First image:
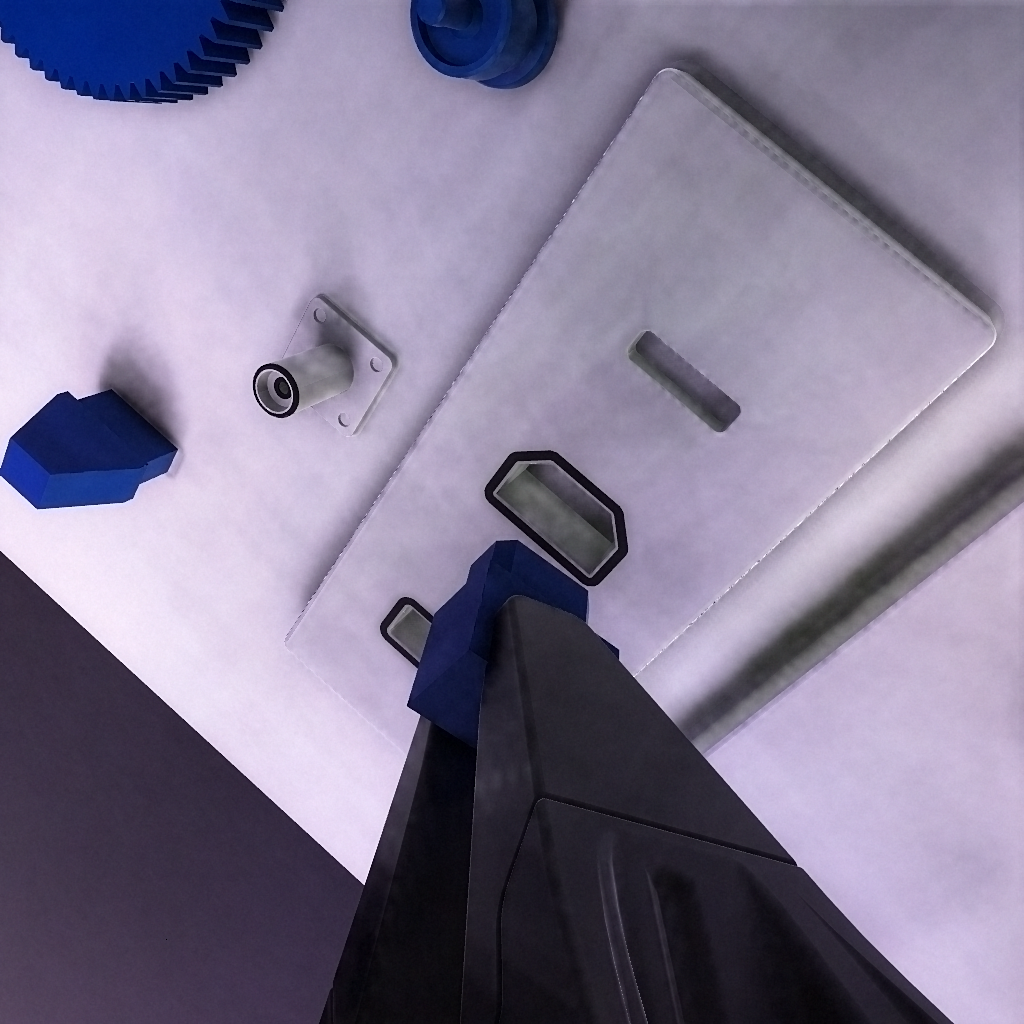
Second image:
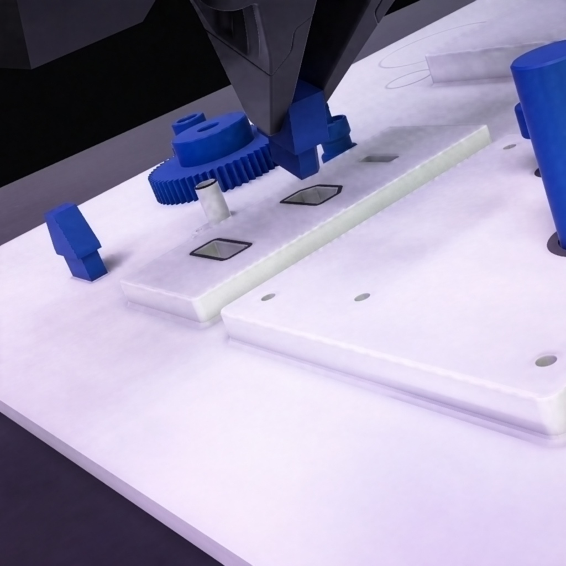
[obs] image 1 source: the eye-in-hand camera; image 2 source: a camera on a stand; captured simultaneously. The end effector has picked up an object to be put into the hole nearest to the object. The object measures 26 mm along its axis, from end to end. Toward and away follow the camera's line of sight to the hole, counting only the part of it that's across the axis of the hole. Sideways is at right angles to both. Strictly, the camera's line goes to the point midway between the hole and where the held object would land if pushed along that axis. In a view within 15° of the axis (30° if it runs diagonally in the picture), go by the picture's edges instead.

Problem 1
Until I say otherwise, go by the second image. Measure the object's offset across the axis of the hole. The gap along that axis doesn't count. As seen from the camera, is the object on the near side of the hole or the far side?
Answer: near
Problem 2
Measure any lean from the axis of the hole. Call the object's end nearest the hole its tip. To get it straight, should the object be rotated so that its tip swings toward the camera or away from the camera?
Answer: Toward the camera
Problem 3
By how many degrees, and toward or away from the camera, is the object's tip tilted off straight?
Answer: 16 degrees, away from the camera.
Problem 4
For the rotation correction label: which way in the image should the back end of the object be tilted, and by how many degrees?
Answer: Left, 10°
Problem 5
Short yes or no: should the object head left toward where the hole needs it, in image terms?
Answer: No
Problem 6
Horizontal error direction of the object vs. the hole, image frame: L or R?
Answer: L
